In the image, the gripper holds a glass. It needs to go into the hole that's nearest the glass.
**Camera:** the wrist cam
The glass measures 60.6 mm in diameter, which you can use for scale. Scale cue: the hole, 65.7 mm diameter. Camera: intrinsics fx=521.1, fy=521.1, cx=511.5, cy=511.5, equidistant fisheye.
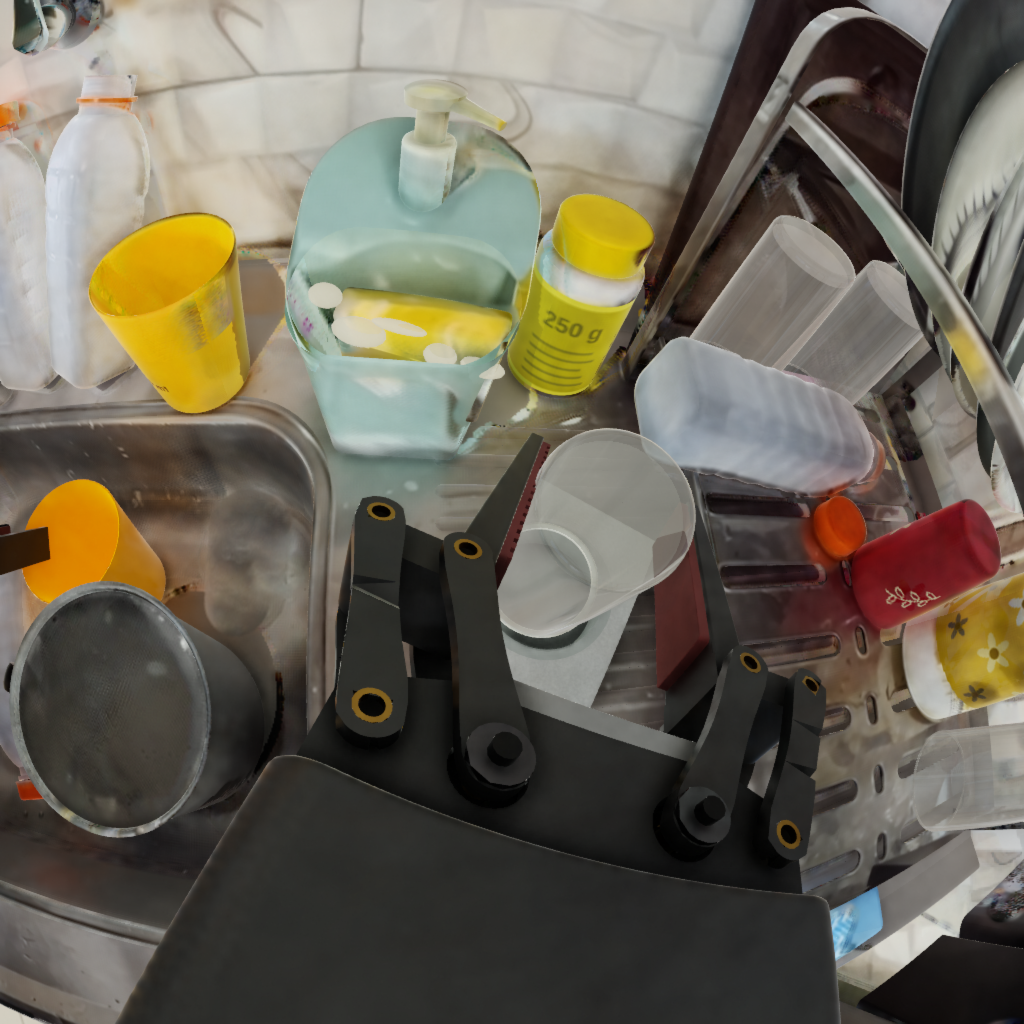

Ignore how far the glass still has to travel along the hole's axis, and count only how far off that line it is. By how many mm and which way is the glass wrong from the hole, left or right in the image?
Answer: 3.5 mm left

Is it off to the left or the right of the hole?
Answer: left

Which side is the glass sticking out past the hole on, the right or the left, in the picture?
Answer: left

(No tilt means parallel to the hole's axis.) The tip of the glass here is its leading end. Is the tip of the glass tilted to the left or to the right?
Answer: The tip is tilted to the right.

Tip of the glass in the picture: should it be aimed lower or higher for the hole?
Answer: lower

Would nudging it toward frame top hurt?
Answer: Yes

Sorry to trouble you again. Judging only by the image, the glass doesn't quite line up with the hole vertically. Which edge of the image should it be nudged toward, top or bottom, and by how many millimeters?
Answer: Bottom, 3.0 mm

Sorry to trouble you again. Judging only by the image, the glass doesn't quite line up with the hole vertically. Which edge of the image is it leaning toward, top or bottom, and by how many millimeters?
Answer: Top, 3.0 mm
